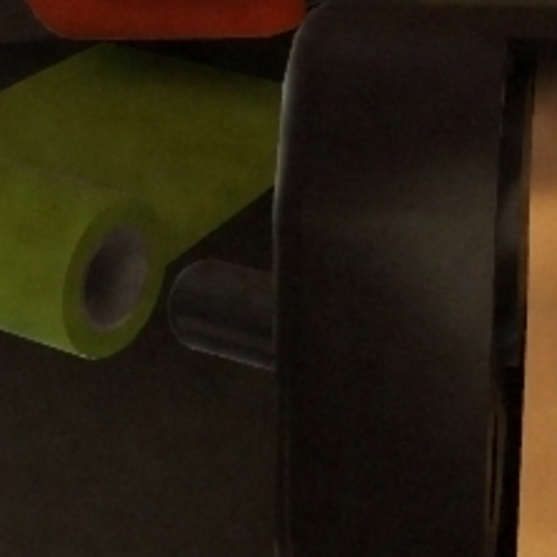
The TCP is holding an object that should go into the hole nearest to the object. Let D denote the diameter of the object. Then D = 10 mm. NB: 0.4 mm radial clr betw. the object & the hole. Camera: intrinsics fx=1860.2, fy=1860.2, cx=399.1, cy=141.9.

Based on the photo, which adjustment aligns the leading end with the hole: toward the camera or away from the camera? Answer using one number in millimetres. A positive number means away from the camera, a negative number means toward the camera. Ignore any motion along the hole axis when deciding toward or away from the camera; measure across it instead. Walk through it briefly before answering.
Leading end at (185, 298), hole at (116, 278)
Gap along the axis ≈ 8.3 mm
Pushed straight in, it lands at (126, 280)
Its miss has a component of 10.6 px away from the camera
Scale that way ≈ 5.13 px/mm
Offset = 10.6 / 5.13 = 2.1 mm
Final answer: -2.1
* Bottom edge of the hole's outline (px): (100, 325)
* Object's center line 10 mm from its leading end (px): (257, 317)
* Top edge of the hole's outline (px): (131, 231)
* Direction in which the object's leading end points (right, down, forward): [-0.83, -0.16, 0.53]
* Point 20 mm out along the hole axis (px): (264, 324)
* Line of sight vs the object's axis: 53°
